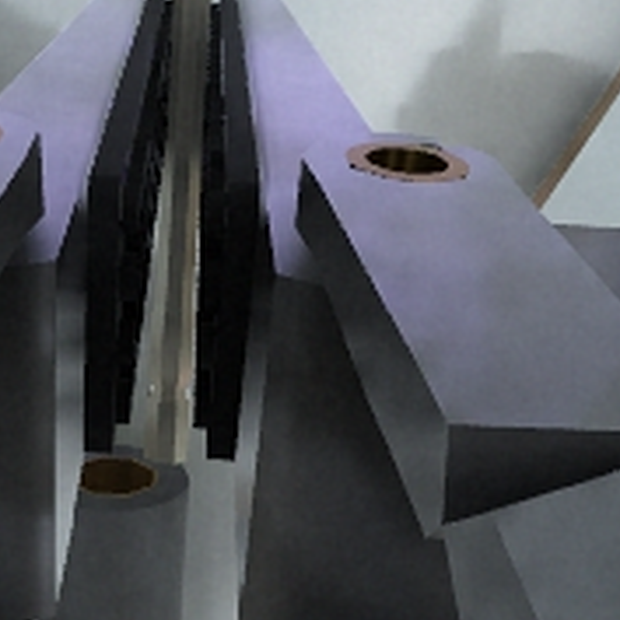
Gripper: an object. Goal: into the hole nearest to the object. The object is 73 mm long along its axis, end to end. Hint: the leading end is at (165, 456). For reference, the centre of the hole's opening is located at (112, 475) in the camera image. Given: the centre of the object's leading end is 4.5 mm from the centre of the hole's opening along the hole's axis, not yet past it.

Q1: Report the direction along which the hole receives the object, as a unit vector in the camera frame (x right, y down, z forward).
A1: [-0.05, 0.97, 0.26]
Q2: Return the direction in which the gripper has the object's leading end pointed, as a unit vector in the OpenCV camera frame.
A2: [-0.06, 0.98, 0.18]
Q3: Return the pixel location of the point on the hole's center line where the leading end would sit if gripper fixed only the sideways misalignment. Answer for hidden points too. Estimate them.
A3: (114, 445)
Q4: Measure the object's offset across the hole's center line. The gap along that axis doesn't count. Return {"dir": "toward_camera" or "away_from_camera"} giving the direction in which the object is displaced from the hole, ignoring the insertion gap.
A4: {"dir": "toward_camera"}
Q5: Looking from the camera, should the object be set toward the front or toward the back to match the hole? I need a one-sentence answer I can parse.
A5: It should be set toward the back.
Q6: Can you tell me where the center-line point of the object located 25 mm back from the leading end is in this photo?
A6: (175, 278)
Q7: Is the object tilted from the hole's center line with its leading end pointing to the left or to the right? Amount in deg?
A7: 0 degrees
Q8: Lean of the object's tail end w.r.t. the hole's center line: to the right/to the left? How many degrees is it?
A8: 0 degrees
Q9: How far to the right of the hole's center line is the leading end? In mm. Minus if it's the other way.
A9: +7
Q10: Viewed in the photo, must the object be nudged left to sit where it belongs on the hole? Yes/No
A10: Yes
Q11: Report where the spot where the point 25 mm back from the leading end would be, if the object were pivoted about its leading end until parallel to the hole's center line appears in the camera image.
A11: (174, 281)
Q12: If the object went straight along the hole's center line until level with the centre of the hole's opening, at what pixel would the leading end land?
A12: (163, 486)
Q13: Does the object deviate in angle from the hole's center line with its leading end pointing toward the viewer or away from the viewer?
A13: Toward
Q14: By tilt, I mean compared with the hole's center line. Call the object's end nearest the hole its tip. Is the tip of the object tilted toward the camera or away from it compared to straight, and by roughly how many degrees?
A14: Toward the camera, 4°
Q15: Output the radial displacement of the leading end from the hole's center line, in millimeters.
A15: 8
